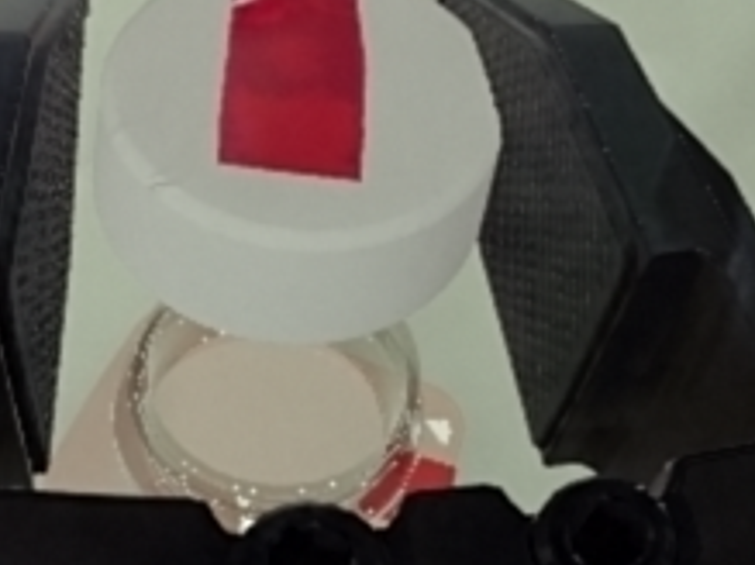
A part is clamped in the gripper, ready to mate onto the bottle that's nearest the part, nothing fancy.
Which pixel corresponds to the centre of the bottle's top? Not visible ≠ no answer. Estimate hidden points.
(279,364)
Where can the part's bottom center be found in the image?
(291,176)
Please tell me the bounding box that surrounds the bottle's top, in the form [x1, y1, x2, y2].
[132, 249, 422, 494]
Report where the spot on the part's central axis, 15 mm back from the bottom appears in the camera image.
(306,73)
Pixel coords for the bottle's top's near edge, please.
(255,494)
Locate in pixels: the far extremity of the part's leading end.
(313,46)
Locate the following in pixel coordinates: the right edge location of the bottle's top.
(423,383)
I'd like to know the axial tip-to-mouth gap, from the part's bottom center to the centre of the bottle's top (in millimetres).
30.1 mm
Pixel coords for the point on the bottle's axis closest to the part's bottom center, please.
(307,217)
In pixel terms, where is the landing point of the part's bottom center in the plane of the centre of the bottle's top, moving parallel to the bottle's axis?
(267,328)
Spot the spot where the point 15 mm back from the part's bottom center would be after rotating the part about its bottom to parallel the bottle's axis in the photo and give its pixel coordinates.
(306,72)
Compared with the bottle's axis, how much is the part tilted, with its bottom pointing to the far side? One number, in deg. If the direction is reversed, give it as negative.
0
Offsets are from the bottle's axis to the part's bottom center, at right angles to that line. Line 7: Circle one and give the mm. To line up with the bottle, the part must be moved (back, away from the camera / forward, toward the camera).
Forward, toward the camera, 5.0 mm
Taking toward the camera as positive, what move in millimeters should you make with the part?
5.0 mm
